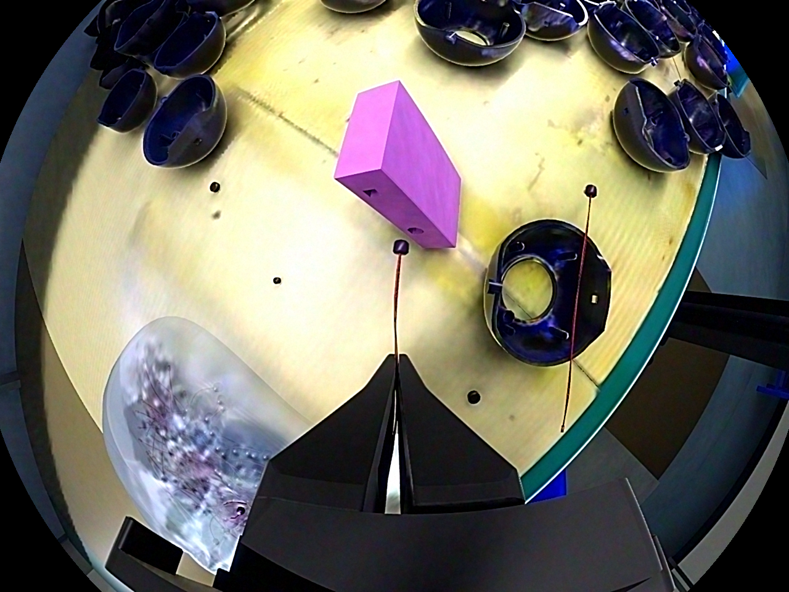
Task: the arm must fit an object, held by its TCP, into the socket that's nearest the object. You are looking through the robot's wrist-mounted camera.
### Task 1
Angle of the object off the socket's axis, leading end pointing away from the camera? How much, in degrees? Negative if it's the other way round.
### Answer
0

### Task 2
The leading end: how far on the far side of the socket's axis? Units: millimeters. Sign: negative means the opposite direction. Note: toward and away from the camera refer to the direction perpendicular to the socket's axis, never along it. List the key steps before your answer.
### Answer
Leading end at (401, 241), socket at (416, 231)
Gap along the axis ≈ 7.0 mm
Pushed straight in, it lands at (403, 225)
Its miss has a component of 4.3 px towards the camera
Scale that way ≈ 0.86 px/mm
Offset = 4.3 / 0.86 = 5.0 mm
=> -5.0

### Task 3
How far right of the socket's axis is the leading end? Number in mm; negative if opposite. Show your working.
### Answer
Leading end at (401, 241), socket at (416, 231)
Gap along the axis ≈ 7.0 mm
Pushed straight in, it lands at (403, 225)
Its miss has a component of 13.2 px left
Scale that way ≈ 2.44 px/mm
Offset = 13.2 / 2.44 = 5.4 mm
=> -5.4

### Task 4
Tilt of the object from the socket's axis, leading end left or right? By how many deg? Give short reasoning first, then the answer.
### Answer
Leading end at (401, 241)
30 mm back along its center line: (395, 317)
If it were straight, that would be at (390, 317)
The difference has a component of 4.7 px right
At about 2.65 px/mm, that's 4.7 / 2.65 = 1.8 mm
Its rear end leans asin(1.8 / 30) = 3° that way, so its leading end points left
=> 3° left

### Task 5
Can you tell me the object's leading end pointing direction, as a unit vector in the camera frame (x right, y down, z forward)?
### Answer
[0.08, -0.99, 0.13]

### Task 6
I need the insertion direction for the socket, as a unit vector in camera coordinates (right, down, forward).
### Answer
[0.14, -0.98, 0.12]

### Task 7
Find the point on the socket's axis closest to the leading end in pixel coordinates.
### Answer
(414, 246)
